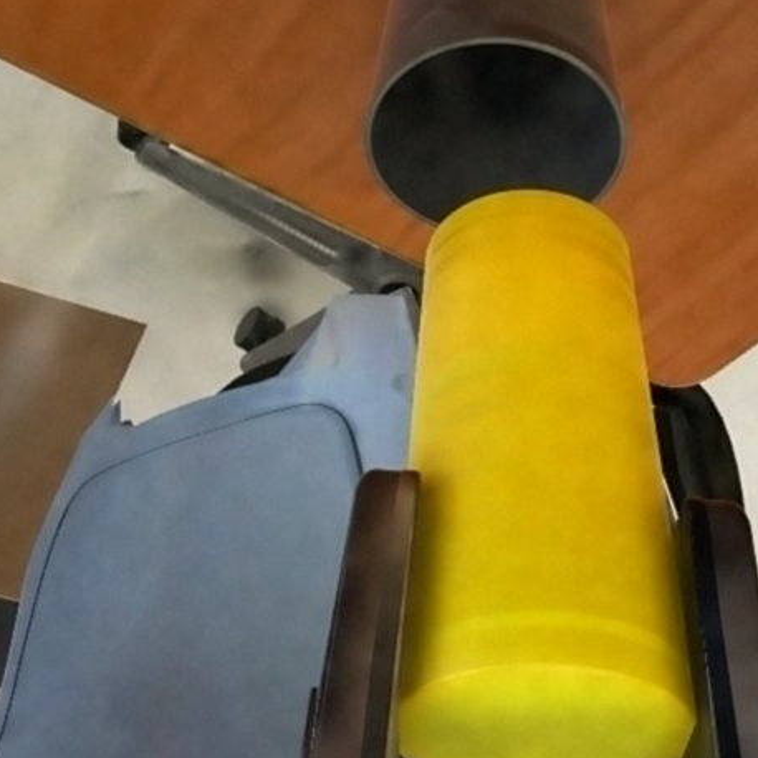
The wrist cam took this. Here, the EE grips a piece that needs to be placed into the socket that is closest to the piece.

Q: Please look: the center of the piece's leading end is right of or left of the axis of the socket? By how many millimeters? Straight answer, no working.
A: right, 5 mm
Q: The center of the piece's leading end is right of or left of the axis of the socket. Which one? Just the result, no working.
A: right
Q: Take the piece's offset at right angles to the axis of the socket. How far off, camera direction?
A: 2 mm too far from the camera.
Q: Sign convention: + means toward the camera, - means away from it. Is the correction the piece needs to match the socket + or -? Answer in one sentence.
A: The correction is +.
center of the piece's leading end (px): [527, 262]
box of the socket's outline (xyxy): [371, 44, 620, 234]
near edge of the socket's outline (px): [493, 42]
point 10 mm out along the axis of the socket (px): [494, 188]
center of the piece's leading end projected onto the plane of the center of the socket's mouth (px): [524, 154]
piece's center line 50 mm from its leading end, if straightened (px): [536, 632]
